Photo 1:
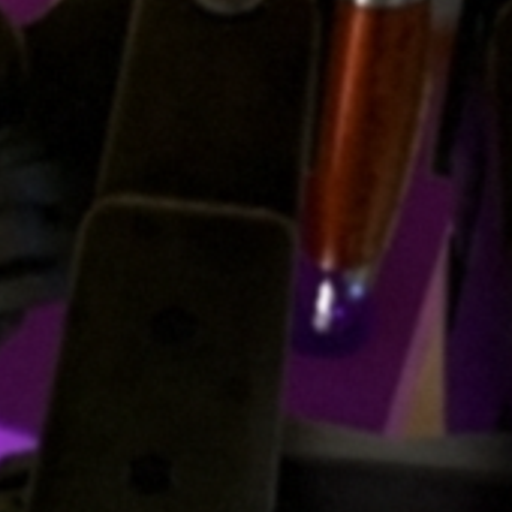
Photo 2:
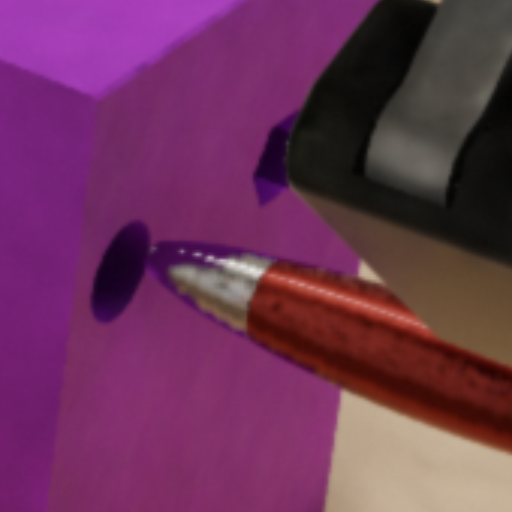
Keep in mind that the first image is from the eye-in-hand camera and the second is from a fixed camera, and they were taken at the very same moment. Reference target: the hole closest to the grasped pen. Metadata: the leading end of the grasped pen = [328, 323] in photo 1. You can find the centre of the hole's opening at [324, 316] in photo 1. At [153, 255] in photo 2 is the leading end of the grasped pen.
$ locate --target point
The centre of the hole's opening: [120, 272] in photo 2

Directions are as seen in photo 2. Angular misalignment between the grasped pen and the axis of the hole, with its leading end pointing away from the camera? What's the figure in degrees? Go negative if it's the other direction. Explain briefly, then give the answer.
Leading end at [153, 255]
30 mm back along its center line: [383, 346]
If it were straight, that would be at [383, 349]
The difference has a component of 1.3 px toward the camera
At about 3.44 px/mm, that's 1.3 / 3.44 = 0.4 mm
Its tail end leans asin(0.4 / 30) = 1° that way, so its leading end points away from the camera
Answer: 1
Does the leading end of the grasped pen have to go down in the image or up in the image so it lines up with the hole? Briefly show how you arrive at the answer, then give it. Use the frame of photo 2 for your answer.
Leading end at [153, 255], hole at [120, 272]
Gap along the axis ≈ 4.5 mm
Pushed straight in, it lands at [119, 242]
Its miss has a component of 27.1 px up in the image
Scale that way ≈ 8.91 px/mm
Offset = 27.1 / 8.91 = 3.0 mm
Answer: Down
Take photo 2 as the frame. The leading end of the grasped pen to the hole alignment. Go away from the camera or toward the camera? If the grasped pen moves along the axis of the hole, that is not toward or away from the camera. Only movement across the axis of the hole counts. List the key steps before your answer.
Photo 2: leading end at [153, 255], hole at [120, 272]
Photo 1: leading end at [328, 323], hole at [324, 316]
Let g be the gap along the axis, d the offset away from photo 2's camera, and s the offset downward in photo 2
s ≈ -3.0 mm
In photo 2 it looks 2.7 mm out along the axis: 0.91 g + 0.41 d = 2.7
In photo 1 it looks 0.5 mm across the axis (right is positive): -0.74 d + 0.67 s = 0.5
Solving: g = 4.5 mm, d = -3.4 mm
Answer: Away
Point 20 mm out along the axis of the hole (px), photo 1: [341, 199]
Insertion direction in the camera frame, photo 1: [-0.06, 0.68, 0.73]
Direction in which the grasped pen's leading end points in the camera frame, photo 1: [-0.06, 0.67, 0.74]
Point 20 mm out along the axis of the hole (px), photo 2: [272, 334]
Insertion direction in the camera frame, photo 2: [-0.84, -0.34, 0.42]
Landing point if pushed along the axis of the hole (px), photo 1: [324, 347]
